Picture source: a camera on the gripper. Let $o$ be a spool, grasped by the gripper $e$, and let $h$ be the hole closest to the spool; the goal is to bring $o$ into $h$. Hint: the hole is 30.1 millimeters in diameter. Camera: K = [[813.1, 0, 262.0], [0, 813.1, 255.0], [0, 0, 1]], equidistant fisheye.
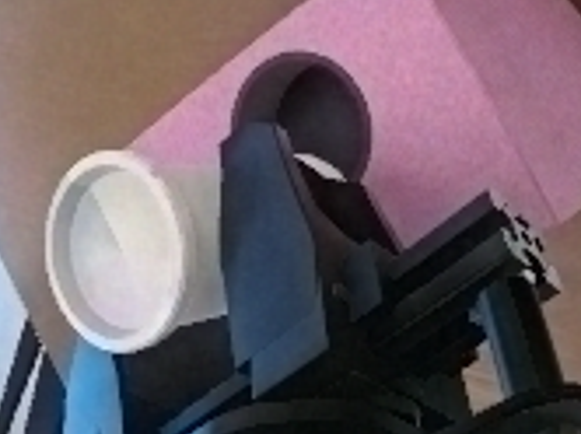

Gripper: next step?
Swing the spool's back end 6° down in the image, pivoting on its leading end. Shift the spool 18.9 mm up in the image and 2.7 mm away from the camera. Then push it straight in.
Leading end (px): [296, 231]
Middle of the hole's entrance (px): [297, 132]
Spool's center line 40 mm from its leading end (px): [153, 247]
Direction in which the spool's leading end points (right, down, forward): [0.58, -0.08, 0.81]
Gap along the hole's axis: 12.9 mm
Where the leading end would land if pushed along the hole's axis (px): [328, 220]
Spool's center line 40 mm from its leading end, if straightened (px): [161, 275]
